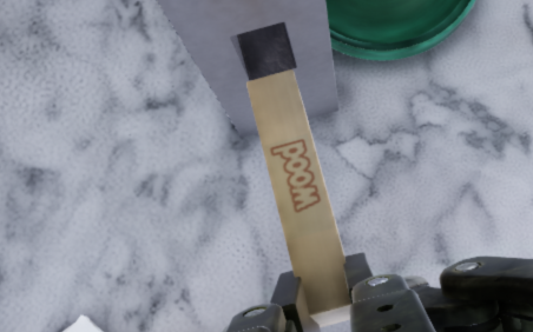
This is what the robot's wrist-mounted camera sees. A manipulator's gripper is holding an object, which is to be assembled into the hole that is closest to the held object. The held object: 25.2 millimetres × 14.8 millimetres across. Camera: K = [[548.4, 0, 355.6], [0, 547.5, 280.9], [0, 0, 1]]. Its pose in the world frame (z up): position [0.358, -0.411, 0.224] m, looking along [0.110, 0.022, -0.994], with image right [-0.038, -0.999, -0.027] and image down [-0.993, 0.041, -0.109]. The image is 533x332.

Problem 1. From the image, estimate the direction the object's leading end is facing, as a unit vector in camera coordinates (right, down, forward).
[-0.26, -0.94, 0.22]
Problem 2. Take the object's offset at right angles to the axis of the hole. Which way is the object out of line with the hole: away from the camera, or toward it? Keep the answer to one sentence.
It is out of line away from the camera.
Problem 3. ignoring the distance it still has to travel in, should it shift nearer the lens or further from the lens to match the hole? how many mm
nearer the lens, 2.9 mm
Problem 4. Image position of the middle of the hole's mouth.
(265, 53)
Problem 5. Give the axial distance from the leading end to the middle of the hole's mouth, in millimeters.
13.8
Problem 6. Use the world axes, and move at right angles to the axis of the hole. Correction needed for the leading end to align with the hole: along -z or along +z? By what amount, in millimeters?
2.9 mm +z
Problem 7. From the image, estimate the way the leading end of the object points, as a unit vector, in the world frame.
[0.97, 0.22, -0.11]
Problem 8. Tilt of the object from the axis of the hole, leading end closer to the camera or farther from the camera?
Farther
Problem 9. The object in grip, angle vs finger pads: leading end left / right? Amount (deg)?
1° left
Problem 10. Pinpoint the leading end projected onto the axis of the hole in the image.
(276, 92)
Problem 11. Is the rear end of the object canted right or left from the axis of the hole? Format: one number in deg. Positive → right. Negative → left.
-1
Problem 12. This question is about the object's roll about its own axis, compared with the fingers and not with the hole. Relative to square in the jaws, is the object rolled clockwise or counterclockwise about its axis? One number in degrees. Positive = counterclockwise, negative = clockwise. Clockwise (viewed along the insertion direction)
0
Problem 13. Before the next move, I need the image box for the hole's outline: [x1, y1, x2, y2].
[229, 21, 297, 80]
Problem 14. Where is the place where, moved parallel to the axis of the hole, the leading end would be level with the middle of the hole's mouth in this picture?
(266, 58)
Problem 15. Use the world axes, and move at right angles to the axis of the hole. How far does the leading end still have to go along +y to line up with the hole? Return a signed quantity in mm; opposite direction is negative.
-0.3
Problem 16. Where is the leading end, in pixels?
(277, 97)
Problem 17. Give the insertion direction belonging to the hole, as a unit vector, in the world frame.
[0.97, 0.23, 0.00]
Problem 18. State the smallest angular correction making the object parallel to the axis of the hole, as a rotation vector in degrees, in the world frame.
[1, -6, 0]
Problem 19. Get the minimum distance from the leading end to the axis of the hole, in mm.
2.9
